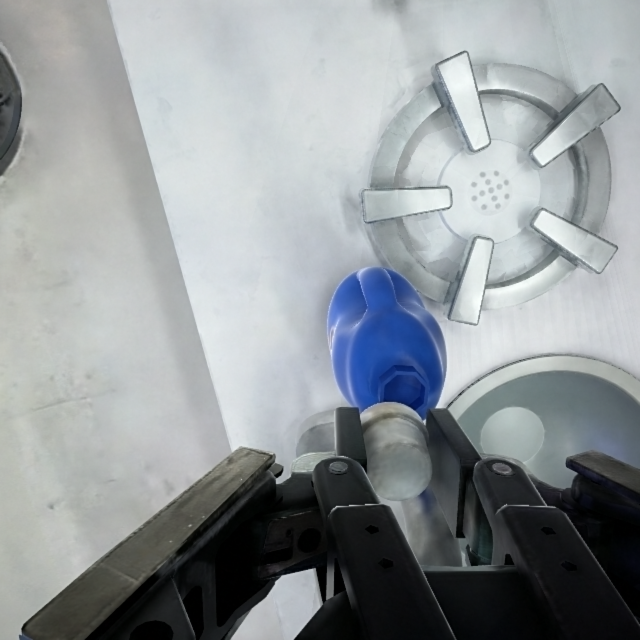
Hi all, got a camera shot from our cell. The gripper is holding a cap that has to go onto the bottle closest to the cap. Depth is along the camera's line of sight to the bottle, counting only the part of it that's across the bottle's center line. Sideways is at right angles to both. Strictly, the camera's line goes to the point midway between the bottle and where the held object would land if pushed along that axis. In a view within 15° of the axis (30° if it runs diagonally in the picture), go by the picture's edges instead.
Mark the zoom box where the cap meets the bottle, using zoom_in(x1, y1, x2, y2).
zoom_in(260, 320, 450, 510)
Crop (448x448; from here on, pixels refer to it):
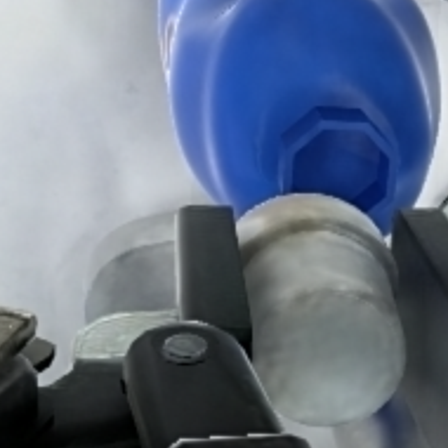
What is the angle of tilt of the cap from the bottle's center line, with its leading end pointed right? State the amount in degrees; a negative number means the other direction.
0
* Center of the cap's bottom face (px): [301, 275]
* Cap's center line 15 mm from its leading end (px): [317, 325]
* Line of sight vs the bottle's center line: 23 degrees
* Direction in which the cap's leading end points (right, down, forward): [-0.01, -0.22, 0.98]
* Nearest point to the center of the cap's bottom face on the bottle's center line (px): [376, 256]
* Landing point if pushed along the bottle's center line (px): [277, 192]
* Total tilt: 0 degrees
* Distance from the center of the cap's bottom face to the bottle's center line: 11 mm
